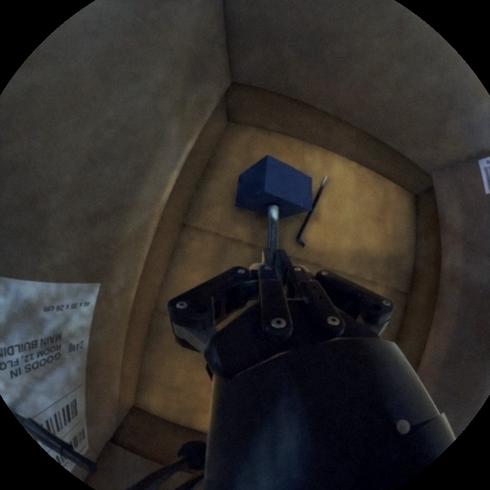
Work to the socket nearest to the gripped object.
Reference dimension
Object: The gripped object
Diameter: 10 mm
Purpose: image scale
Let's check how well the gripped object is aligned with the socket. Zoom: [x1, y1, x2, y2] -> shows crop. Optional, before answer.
[220, 160, 320, 260]
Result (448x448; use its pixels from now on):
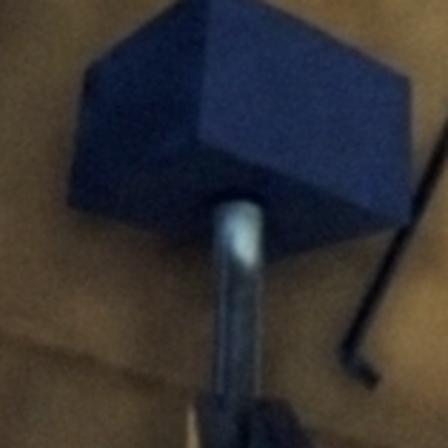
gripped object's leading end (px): (238, 209)
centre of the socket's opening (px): (239, 201)
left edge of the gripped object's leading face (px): (215, 208)
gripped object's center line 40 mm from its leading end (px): (234, 394)
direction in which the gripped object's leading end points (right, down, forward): [0.05, -0.99, 0.16]
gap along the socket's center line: 1 mm
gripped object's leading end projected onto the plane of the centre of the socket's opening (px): (238, 204)
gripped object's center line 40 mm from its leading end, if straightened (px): (222, 393)
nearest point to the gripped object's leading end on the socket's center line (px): (239, 206)

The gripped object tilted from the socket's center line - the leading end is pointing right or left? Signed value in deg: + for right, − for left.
-4

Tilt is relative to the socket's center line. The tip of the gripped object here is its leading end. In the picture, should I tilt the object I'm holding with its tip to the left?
No

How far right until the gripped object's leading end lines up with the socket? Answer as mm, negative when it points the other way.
0

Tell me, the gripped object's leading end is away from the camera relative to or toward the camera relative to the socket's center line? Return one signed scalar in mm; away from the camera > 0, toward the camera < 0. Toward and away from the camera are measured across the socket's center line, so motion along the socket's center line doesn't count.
2
